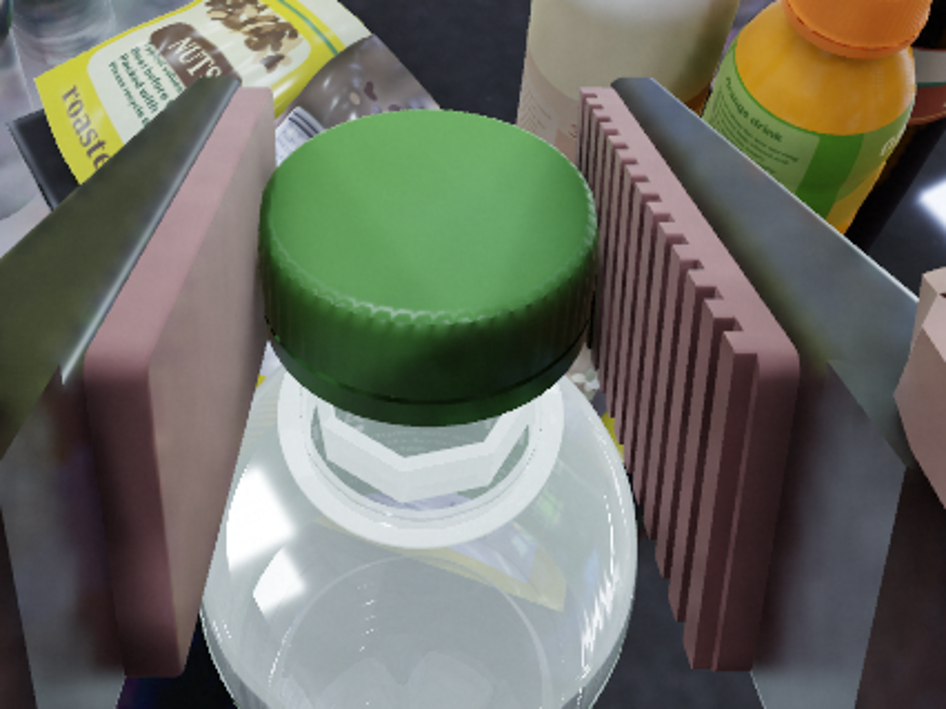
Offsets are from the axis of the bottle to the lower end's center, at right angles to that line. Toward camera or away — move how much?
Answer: 1.9 mm away from the camera.
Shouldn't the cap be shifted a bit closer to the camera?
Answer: No
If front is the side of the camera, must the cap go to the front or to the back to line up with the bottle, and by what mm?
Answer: To the back, 1.9 mm.
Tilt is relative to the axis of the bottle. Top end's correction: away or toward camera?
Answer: toward
